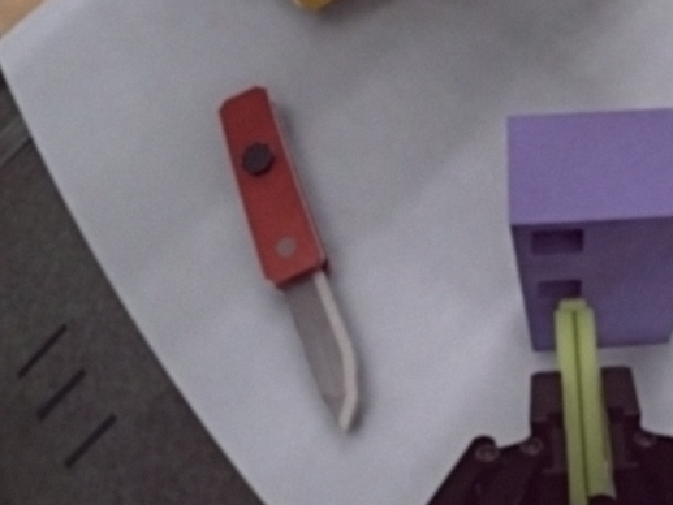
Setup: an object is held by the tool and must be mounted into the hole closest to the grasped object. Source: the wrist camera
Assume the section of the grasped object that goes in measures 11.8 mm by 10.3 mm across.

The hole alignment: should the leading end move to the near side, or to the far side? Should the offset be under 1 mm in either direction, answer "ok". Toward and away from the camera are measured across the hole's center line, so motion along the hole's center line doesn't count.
near side

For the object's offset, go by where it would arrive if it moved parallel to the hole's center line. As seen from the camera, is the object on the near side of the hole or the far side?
far

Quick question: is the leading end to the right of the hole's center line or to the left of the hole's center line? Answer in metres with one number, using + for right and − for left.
0.0033

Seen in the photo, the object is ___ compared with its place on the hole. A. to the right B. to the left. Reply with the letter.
A

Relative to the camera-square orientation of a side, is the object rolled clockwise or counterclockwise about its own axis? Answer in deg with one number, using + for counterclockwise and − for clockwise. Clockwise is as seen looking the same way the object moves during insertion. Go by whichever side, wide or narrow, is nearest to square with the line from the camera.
-1

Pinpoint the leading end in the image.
(572, 304)

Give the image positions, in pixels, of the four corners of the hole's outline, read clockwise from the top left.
(535, 281), (582, 278), (581, 296), (537, 298)

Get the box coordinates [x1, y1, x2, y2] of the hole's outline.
[535, 278, 582, 298]

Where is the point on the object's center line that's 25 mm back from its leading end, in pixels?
(578, 393)

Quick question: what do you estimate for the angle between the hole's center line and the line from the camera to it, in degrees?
70

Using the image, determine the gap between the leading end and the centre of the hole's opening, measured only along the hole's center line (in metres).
0.0023

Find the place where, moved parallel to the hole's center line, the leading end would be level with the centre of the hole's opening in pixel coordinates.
(571, 296)

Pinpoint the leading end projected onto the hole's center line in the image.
(559, 297)

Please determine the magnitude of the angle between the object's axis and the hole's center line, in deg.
1

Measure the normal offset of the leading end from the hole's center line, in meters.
0.0074
